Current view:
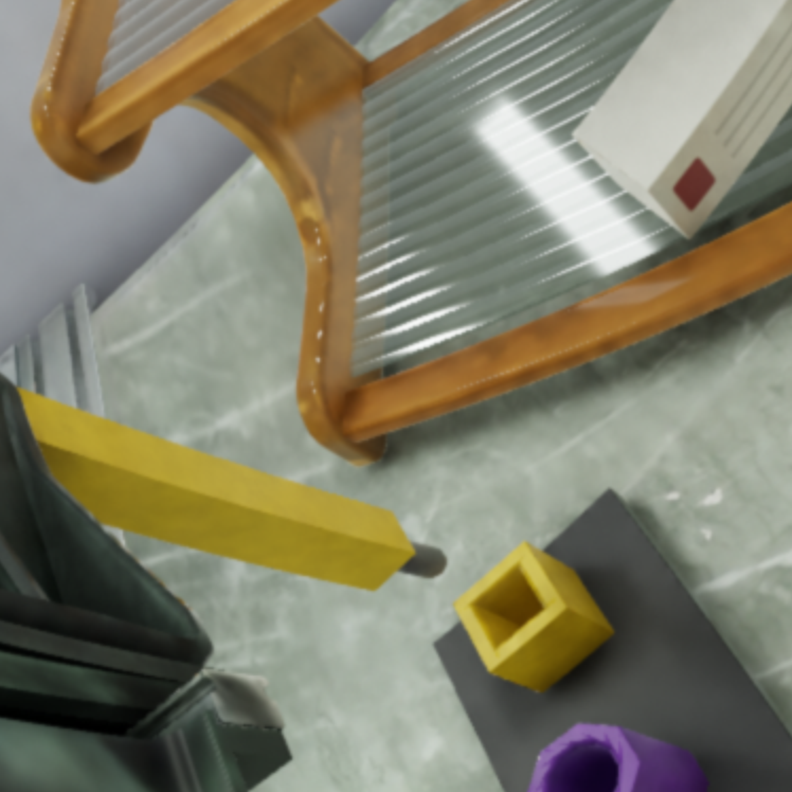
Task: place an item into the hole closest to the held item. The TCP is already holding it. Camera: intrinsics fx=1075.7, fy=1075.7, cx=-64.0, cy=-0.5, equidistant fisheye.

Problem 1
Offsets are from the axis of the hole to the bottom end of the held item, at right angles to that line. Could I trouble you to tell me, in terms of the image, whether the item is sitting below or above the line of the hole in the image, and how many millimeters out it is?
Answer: Above, 1.3 mm
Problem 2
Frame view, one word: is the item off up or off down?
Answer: up
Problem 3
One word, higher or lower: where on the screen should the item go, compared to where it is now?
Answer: lower
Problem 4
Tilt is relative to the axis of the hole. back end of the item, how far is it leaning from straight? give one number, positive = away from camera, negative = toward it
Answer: -2°
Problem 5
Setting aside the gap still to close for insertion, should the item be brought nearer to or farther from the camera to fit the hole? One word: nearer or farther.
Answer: nearer
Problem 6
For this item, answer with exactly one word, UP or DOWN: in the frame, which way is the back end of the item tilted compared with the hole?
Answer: DOWN
